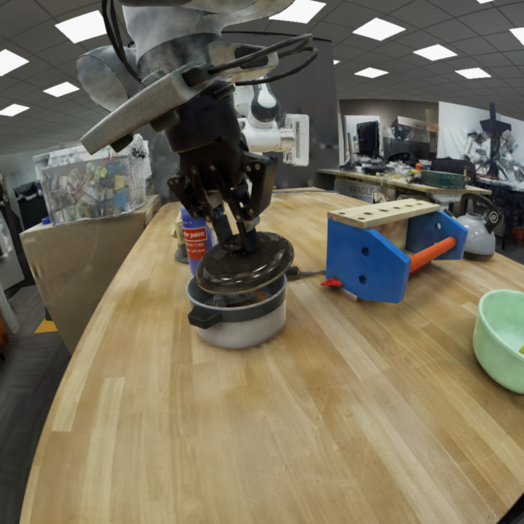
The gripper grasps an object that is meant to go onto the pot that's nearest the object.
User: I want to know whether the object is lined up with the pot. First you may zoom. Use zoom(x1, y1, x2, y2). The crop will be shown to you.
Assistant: zoom(190, 200, 380, 390)
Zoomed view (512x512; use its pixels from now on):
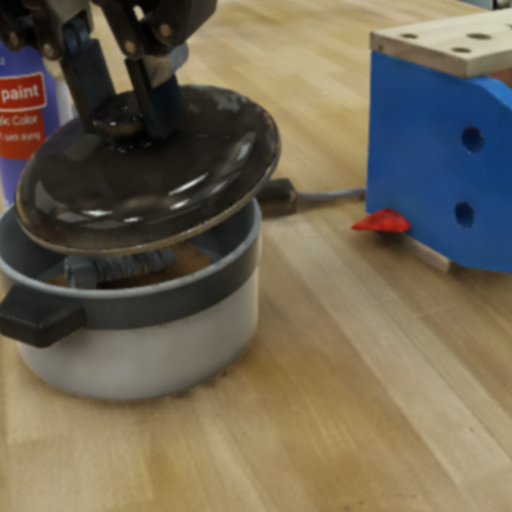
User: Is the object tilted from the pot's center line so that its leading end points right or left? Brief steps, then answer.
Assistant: Leading end at [145, 167]
30 mm back along its center line: [126, 110]
If it were straight, that would be at [139, 104]
The difference has a component of 13.6 px left
At about 2.3 px/mm, that's 13.6 / 2.3 = 5.9 mm
Its rear end leans asin(5.9 / 30) = 11° that way, so its leading end points right
Answer: right
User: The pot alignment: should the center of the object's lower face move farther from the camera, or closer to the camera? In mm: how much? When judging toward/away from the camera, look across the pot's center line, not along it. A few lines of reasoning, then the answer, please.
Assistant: Leading end at [145, 167], pot at [123, 216]
Gap along the axis ≈ 20.5 mm
Pushed straight on, it lands at [149, 207]
Its miss has a component of 6.4 px farther from the camera
Scale that way ≈ 0.98 px/mm
Offset = 6.4 / 0.98 = 6.5 mm
Answer: closer, 6.5 mm
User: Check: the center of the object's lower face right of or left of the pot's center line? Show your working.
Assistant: Leading end at [145, 167], pot at [123, 216]
Gap along the axis ≈ 20.5 mm
Pushed straight on, it lands at [149, 207]
Its miss has a component of 26.9 px right
Scale that way ≈ 2.17 px/mm
Offset = 26.9 / 2.17 = 12.4 mm
Answer: right
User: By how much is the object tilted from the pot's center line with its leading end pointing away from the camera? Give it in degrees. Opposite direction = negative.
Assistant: 7
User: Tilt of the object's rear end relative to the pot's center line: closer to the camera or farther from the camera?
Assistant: closer
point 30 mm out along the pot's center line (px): [116, 156]
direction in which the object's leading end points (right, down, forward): [0.24, 0.82, 0.52]
